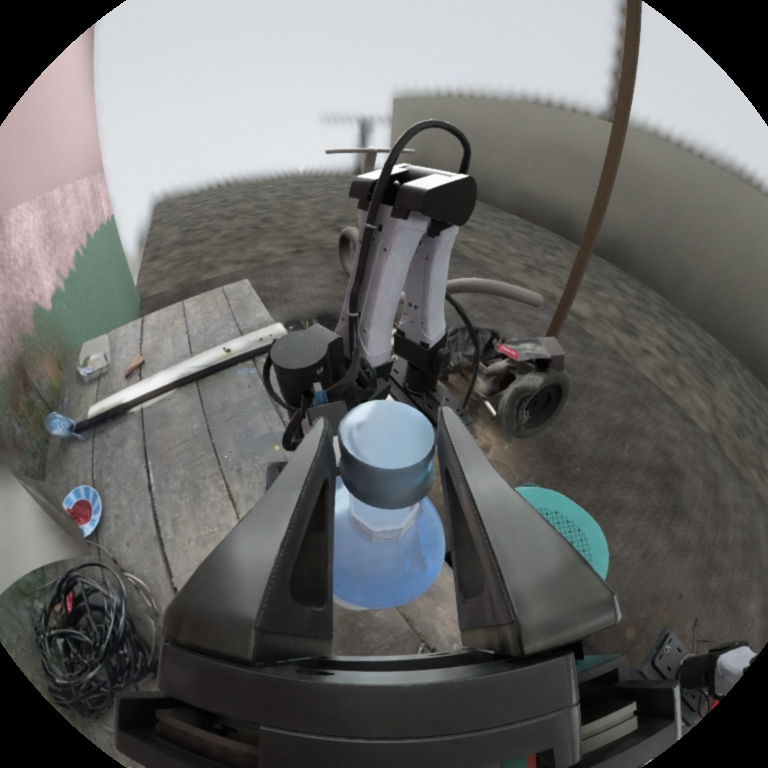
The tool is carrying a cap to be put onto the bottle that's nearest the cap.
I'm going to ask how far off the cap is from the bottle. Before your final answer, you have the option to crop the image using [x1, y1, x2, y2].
[280, 430, 450, 600]
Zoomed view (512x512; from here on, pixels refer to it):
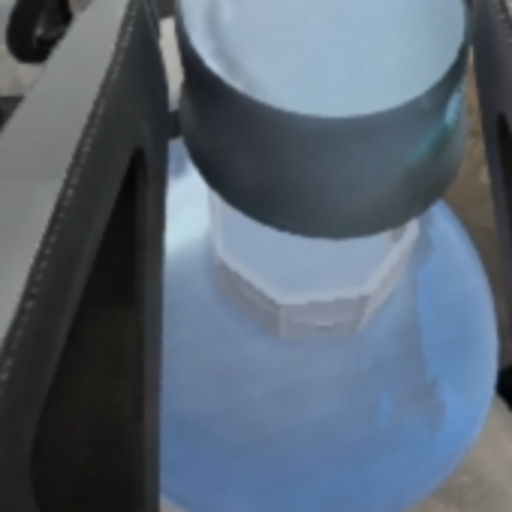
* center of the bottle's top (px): (313, 205)
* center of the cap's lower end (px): (323, 116)
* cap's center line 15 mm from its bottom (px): (332, 36)
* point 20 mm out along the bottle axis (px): (323, 133)
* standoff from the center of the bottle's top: 15.9 mm
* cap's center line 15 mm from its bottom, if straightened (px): (332, 47)
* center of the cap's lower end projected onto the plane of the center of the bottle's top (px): (315, 175)

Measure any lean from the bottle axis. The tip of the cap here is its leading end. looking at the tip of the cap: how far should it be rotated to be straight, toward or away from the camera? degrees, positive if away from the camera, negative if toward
+5°

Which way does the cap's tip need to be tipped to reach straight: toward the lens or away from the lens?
Away from the lens, by 5°.

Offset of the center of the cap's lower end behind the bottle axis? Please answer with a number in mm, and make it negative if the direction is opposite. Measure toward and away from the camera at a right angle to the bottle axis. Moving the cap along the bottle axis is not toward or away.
4.4

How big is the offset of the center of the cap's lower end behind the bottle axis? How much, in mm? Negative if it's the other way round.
4.4

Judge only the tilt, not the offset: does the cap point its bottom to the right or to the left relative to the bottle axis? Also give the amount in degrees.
1° right
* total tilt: 5°
